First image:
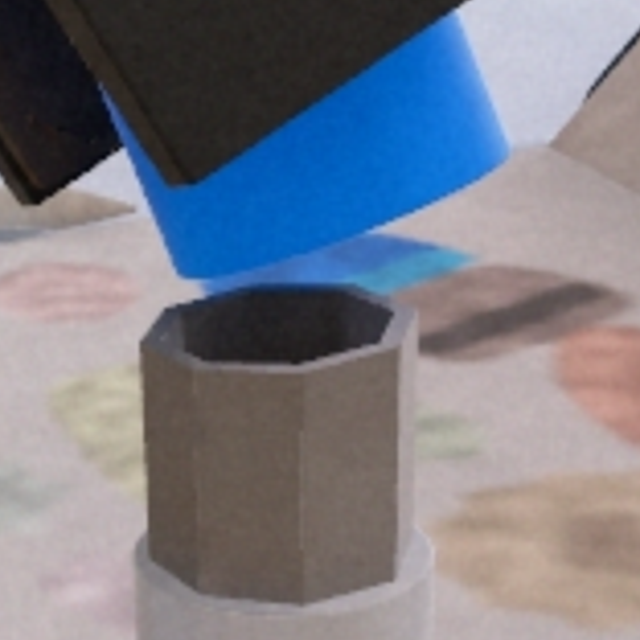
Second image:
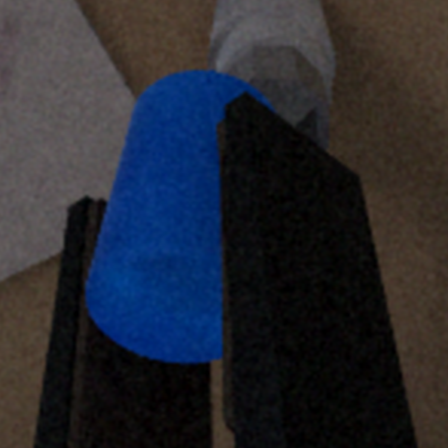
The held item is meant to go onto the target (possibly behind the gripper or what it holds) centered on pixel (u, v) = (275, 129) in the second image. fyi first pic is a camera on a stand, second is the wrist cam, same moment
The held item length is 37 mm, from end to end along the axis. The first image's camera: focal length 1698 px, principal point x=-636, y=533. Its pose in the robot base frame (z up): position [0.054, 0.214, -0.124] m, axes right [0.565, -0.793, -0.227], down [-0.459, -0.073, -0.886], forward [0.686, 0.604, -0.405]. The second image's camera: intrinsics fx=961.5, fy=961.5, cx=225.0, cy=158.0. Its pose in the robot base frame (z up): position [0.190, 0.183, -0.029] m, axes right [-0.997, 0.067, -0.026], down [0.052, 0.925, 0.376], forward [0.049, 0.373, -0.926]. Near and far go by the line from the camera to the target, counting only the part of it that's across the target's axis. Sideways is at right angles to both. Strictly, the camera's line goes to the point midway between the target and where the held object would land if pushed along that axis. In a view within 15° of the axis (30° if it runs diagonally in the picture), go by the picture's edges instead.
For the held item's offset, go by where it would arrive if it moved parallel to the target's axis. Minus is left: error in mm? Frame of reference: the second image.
-11.3 mm
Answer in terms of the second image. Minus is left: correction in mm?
11.3 mm
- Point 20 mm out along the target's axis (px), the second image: x=278, y=177
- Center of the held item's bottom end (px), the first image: x=336, y=216
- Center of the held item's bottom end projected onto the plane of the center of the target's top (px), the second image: x=207, y=119
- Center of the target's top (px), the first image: x=275, y=325
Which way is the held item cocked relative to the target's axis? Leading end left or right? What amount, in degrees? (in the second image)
Right, 4°
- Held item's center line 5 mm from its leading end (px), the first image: x=313, y=157
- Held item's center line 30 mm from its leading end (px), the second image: x=180, y=271
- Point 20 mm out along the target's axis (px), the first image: x=272, y=64
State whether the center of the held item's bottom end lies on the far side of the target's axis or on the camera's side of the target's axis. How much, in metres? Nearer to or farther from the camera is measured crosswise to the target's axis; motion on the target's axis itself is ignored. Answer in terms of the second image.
Camera's side, 0.0014 m
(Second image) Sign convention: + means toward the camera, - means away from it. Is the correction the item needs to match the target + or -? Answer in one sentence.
The correction is -.
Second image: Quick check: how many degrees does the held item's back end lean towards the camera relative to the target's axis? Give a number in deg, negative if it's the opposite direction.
-20
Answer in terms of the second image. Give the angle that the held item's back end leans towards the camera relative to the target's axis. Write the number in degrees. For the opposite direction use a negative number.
-20
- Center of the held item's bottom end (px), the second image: x=206, y=129
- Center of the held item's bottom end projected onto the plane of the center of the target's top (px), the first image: x=336, y=273
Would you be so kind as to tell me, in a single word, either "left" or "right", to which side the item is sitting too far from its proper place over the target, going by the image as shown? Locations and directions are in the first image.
right
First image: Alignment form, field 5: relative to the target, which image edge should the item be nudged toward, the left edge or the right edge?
Left edge
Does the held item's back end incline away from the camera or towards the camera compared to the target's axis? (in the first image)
Away
